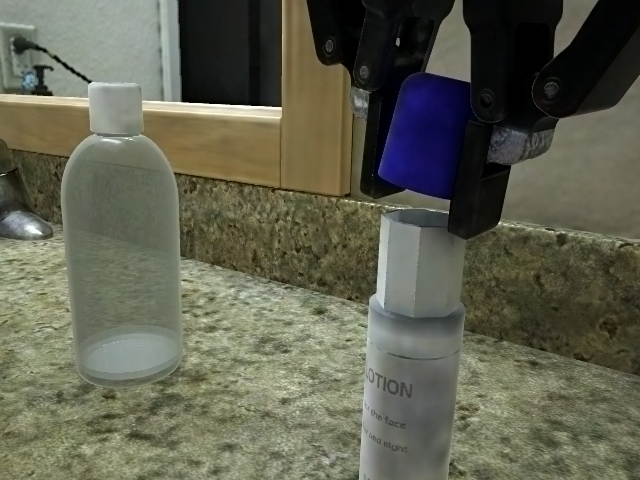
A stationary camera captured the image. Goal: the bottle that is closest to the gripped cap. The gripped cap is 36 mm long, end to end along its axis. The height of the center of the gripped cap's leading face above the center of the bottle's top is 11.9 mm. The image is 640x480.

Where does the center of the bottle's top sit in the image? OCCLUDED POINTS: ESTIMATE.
x=424, y=217
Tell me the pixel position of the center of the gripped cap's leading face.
x=428, y=185
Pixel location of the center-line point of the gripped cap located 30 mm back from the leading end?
x=452, y=98
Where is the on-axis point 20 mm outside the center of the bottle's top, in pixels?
x=428, y=161
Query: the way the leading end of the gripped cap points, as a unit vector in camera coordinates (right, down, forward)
[-0.21, 0.93, 0.31]
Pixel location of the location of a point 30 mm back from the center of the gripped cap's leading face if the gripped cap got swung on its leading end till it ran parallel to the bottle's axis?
x=434, y=96
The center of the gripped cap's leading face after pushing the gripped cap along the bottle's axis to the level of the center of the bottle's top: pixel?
x=425, y=218
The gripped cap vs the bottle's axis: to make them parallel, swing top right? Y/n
No
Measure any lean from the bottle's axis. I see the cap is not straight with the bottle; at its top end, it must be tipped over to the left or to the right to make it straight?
It must be tipped to the left.
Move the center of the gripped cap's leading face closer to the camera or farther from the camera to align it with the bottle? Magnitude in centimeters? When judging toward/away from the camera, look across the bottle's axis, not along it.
Farther, 0.19 cm
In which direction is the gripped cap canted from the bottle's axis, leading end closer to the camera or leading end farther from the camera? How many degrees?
Farther, 1 deg
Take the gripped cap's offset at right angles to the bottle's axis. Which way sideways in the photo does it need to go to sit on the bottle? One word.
left
